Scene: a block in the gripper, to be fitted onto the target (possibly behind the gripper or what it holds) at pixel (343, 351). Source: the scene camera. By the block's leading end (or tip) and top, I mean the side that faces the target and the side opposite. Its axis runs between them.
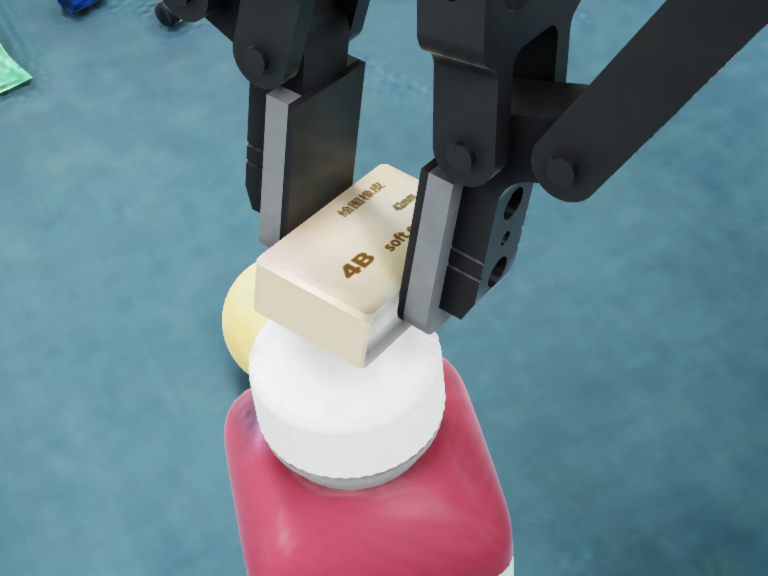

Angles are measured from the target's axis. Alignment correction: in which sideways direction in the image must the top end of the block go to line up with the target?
Left
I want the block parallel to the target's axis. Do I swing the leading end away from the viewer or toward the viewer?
Away
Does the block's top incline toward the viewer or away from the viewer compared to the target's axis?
Away
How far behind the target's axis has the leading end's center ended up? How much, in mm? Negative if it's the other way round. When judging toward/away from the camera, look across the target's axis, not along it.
+7.5
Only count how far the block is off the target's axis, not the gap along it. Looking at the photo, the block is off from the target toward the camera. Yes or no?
No
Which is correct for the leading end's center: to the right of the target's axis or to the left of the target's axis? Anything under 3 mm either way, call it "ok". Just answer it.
Right
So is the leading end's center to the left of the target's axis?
No
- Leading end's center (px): (369, 283)
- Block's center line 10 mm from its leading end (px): (375, 245)
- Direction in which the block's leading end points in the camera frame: [-0.11, 0.75, 0.65]
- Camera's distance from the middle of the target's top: 26.6 cm
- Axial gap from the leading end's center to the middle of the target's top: 11.0 mm
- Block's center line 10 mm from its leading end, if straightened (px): (365, 248)
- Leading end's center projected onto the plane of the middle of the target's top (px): (374, 320)
